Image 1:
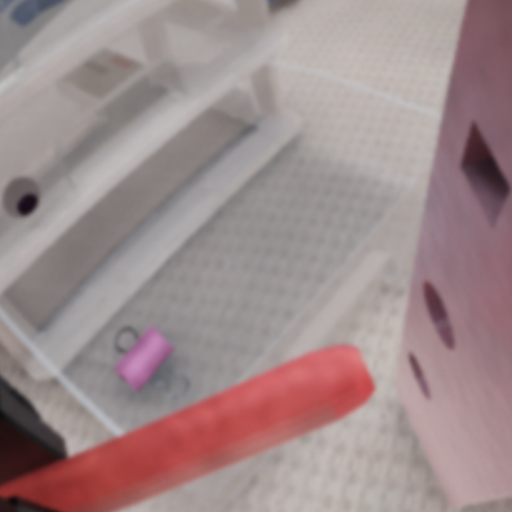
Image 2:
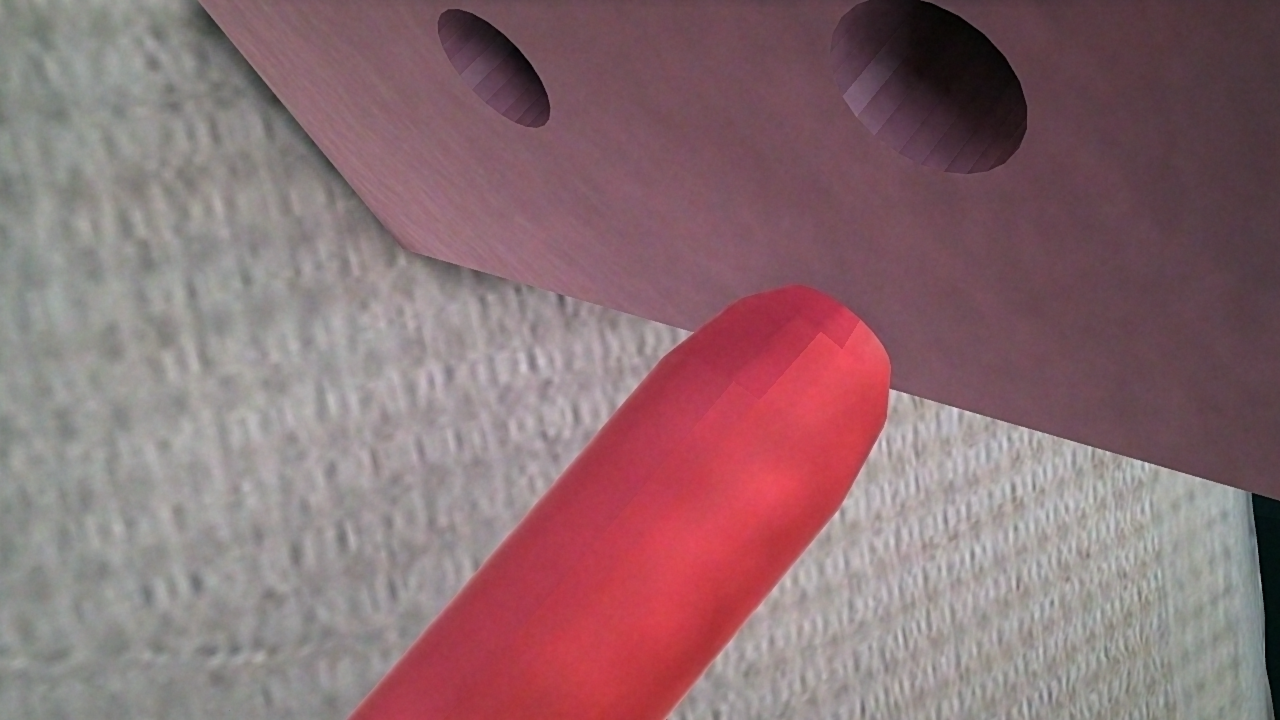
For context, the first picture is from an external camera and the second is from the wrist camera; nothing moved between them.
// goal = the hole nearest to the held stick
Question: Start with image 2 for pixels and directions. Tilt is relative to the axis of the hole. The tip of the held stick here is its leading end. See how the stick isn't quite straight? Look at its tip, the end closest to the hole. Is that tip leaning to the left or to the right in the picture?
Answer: Right
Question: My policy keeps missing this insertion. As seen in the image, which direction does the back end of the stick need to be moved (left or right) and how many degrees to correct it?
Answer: Right, 4 degrees
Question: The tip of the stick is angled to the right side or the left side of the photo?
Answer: It is angled to the right side.
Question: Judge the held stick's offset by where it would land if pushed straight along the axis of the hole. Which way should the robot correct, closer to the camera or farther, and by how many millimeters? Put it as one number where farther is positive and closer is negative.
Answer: -2 mm
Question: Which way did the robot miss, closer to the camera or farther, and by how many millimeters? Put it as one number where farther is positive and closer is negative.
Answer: +2 mm
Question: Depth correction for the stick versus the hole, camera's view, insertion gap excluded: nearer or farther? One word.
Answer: nearer
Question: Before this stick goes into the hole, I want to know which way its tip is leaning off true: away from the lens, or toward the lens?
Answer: Toward the lens
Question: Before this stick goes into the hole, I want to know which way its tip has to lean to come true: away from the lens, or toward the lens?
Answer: Away from the lens
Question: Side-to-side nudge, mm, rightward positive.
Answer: -5 mm
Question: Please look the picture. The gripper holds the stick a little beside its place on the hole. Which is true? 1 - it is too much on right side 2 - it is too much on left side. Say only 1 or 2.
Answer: 1
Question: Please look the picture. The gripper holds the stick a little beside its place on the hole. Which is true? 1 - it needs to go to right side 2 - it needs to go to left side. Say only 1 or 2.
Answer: 2
